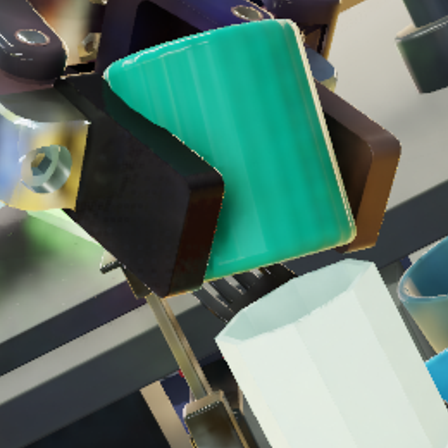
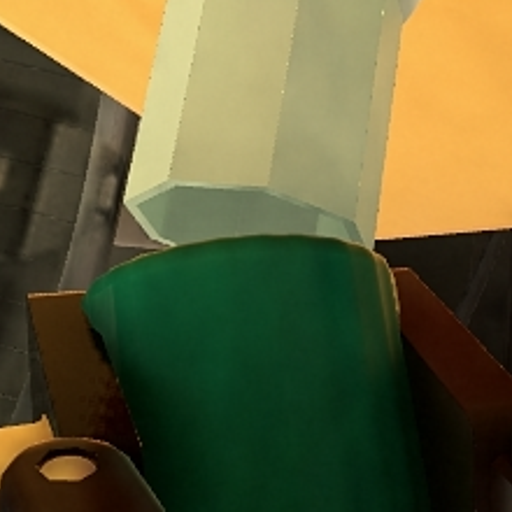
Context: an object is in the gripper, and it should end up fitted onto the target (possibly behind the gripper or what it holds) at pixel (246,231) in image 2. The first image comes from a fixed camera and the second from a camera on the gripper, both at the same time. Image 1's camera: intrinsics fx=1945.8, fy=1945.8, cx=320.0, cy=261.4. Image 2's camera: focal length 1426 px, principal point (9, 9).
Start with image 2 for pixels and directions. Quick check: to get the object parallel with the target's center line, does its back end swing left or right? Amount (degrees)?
17° left
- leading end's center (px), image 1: (258, 267)
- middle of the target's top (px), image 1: (293, 300)
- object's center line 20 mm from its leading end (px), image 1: (226, 150)
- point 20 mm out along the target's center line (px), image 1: (239, 194)
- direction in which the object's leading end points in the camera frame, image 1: [0.26, 0.97, 0.02]
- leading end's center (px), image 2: (233, 281)
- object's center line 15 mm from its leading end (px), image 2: (252, 416)
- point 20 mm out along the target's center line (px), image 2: (217, 400)
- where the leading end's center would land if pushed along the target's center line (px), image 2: (243, 220)
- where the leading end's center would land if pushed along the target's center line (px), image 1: (277, 305)
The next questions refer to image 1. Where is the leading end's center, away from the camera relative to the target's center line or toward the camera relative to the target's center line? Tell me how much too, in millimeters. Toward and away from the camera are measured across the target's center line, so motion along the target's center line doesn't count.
2.1 mm away
